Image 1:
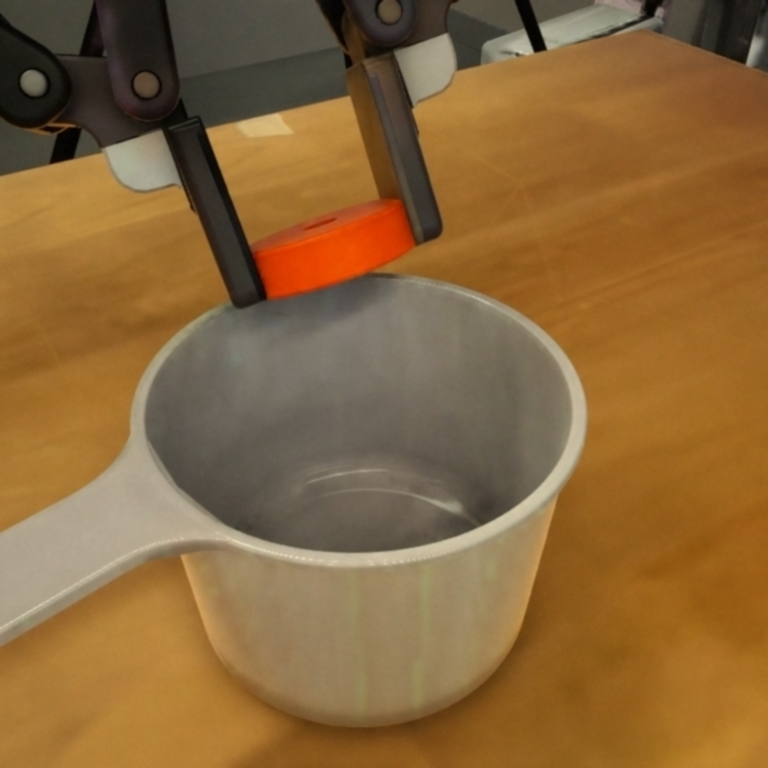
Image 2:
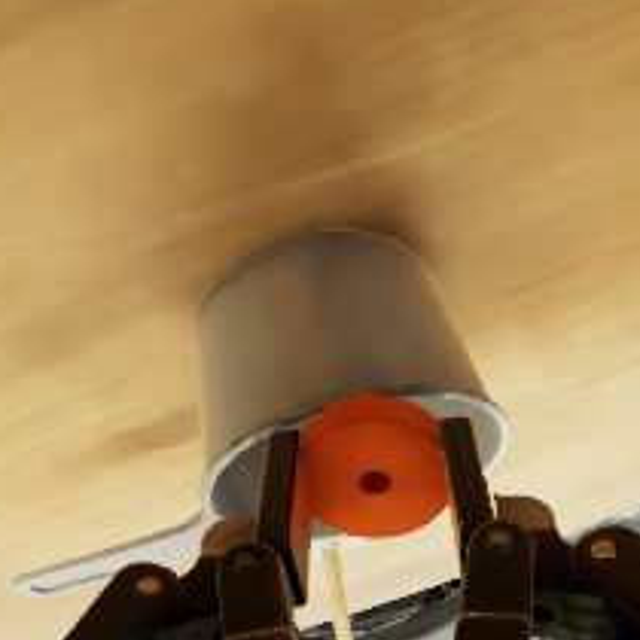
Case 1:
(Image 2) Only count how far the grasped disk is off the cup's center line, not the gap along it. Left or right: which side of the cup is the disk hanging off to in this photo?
right
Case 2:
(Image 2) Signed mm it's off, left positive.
-5.3 mm
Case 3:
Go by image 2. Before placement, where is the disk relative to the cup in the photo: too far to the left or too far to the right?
It's too far to the right.
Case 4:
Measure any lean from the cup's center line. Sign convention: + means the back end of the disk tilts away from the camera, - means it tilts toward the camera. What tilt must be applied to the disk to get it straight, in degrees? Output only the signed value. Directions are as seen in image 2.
+25.6
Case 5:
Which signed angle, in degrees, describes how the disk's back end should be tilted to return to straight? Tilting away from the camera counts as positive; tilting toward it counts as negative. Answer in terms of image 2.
+25.6°
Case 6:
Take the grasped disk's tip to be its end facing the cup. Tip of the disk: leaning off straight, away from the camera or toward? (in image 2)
Away
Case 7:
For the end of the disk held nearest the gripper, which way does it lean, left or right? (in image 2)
left
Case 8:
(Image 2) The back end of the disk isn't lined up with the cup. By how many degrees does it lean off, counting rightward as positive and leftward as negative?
-9.6°
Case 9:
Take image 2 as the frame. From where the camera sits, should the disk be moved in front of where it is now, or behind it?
behind
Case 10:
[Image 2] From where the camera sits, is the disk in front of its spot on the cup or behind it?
in front
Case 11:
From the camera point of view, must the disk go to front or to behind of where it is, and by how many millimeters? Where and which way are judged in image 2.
To behind, 29.6 mm
